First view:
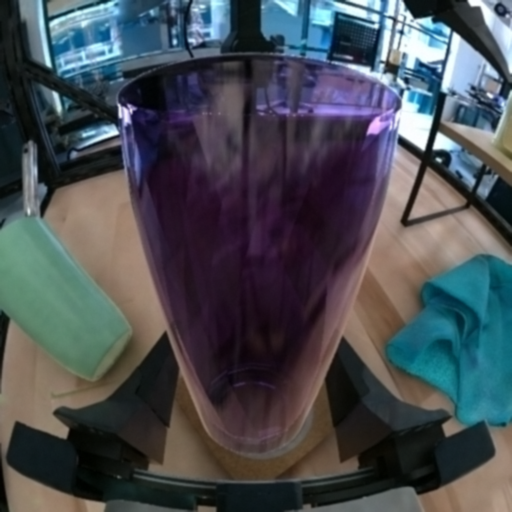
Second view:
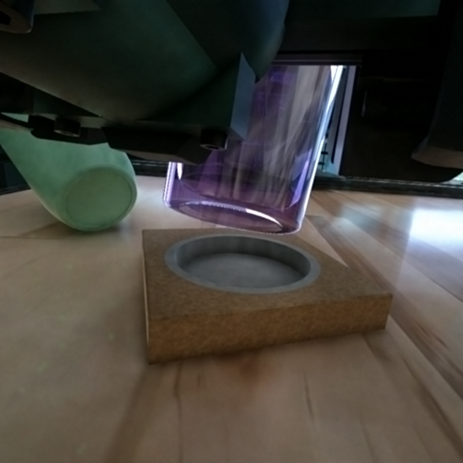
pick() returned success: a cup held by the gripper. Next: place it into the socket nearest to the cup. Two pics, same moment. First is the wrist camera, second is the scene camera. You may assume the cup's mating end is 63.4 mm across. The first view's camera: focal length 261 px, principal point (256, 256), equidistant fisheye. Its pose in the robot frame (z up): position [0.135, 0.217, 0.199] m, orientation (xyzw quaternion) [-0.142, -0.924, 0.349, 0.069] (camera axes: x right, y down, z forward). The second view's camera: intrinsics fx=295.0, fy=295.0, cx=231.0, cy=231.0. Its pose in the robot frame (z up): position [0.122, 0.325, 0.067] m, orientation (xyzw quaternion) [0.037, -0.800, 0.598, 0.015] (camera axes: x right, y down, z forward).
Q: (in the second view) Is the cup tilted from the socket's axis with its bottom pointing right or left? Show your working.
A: Bottom at (230, 219)
50 mm back along its center line: (252, 116)
If it were straight, that would be at (239, 98)
The difference has a component of 14.2 px right
At about 2.28 px/mm, that's 14.2 / 2.28 = 6.2 mm
Its rear end leans asin(6.2 / 50) = 7° that way, so its bottom points left
So: left
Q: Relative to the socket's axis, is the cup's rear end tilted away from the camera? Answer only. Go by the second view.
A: yes
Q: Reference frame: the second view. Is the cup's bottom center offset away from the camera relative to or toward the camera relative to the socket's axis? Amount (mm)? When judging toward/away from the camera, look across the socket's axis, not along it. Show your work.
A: Bottom at (230, 219), socket at (242, 256)
Gap along the axis ≈ 18.6 mm
Pushed straight in, it lands at (228, 257)
Its miss has a component of 2.0 px toward the camera
Scale that way ≈ 0.77 px/mm
Offset = 2.0 / 0.77 = 2.6 mm
So: 2.6 mm toward
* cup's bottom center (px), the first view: (252, 410)
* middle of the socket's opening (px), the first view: (260, 407)
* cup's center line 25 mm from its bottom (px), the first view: (253, 386)
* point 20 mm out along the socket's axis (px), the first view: (262, 403)
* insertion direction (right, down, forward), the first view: [-0.03, 0.66, 0.75]
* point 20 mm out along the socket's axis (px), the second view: (245, 215)
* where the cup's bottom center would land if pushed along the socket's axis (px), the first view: (252, 414)
